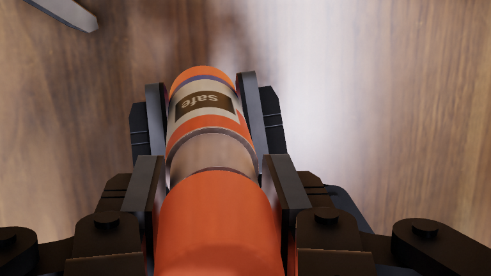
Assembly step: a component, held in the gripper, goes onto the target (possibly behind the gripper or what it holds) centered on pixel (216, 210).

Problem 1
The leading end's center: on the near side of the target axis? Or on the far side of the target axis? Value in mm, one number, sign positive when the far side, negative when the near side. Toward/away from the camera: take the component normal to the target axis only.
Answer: -0.8

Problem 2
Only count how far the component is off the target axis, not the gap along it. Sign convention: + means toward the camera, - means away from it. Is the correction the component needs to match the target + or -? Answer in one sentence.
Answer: The correction is -.

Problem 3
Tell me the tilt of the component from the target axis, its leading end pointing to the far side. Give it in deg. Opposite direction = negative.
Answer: -4

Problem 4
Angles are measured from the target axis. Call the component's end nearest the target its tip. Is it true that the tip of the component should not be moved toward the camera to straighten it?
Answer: Yes

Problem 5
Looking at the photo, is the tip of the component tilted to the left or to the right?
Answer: To the right.

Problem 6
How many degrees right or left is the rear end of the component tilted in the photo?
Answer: 2° left.

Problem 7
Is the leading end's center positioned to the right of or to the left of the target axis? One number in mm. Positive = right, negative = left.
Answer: -0.4

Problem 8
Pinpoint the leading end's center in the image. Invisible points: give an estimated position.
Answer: (216, 220)

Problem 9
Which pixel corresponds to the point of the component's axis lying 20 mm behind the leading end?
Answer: (218, 271)

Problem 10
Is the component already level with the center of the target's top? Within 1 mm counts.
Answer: No

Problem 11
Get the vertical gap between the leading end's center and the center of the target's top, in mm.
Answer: 6.3 mm

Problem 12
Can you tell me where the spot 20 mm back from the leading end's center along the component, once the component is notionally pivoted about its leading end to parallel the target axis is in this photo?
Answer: (221, 266)

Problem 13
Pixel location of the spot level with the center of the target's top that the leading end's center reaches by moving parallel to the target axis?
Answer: (214, 207)
